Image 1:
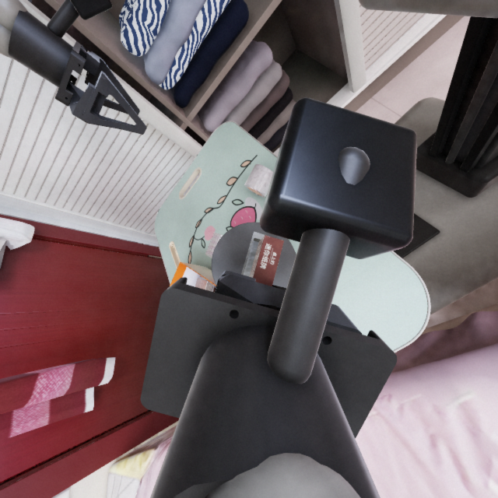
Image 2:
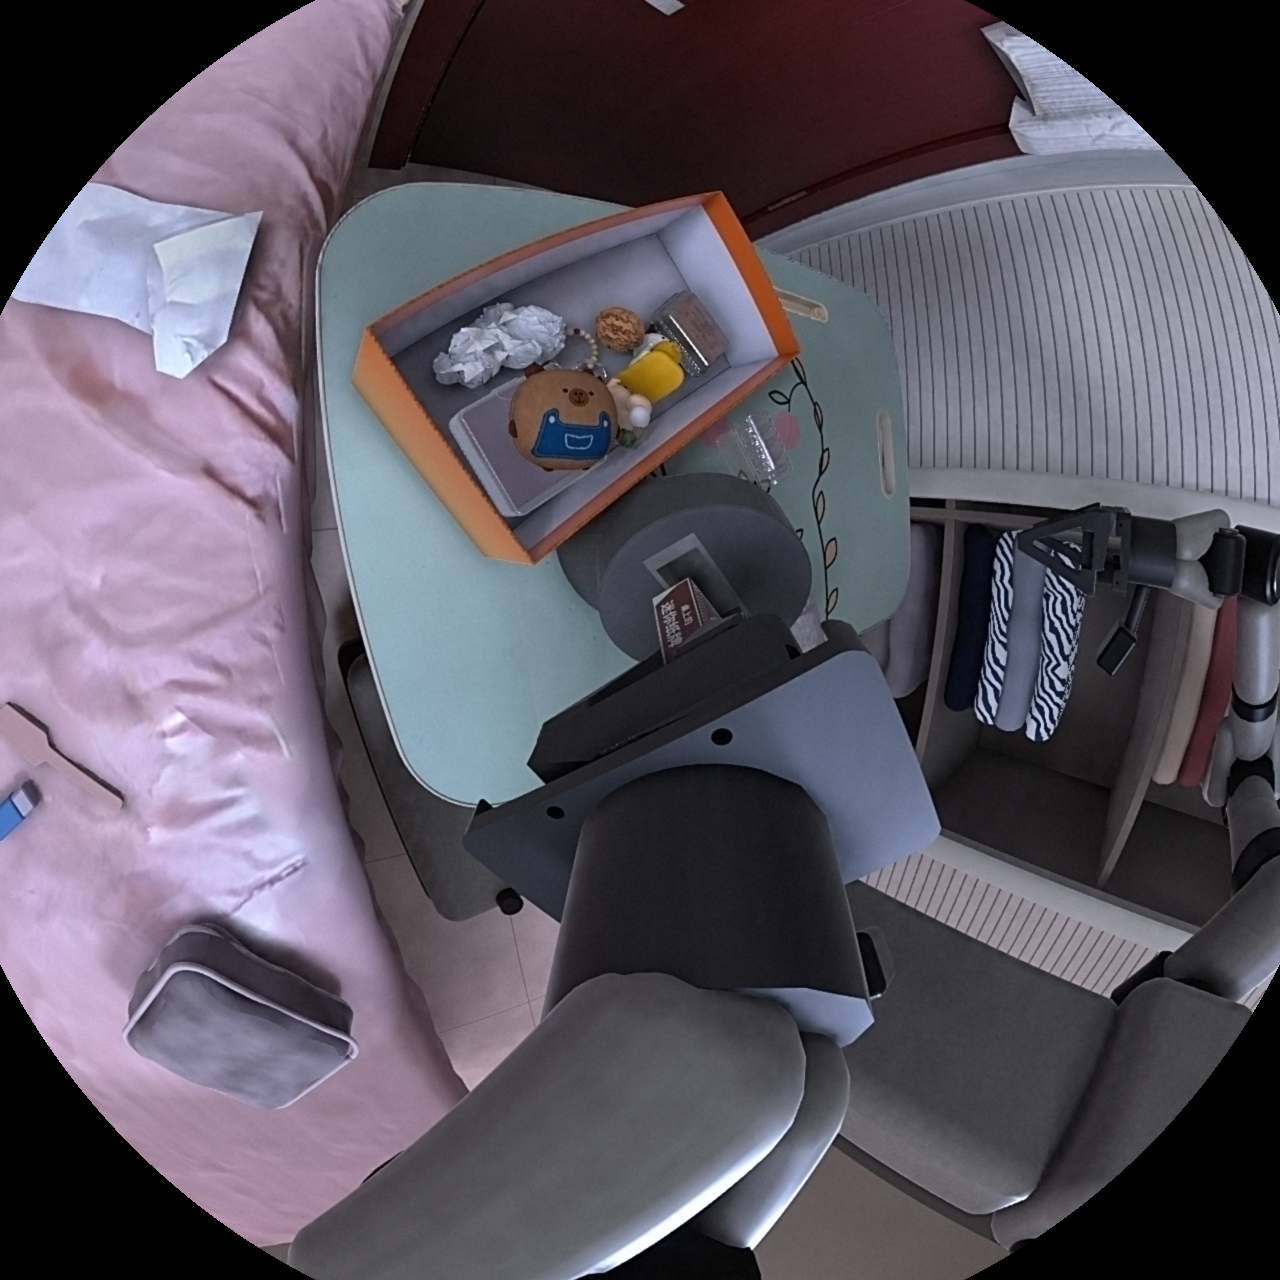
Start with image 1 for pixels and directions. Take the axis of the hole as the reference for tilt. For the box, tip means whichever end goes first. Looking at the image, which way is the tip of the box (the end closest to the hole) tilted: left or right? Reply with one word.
right

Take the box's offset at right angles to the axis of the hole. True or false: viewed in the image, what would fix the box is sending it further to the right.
False

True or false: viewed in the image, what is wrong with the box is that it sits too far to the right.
True

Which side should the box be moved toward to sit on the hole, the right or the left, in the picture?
left

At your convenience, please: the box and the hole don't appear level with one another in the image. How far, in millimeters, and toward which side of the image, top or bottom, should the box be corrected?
Toward the top, 6.7 mm

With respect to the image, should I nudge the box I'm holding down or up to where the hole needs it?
up
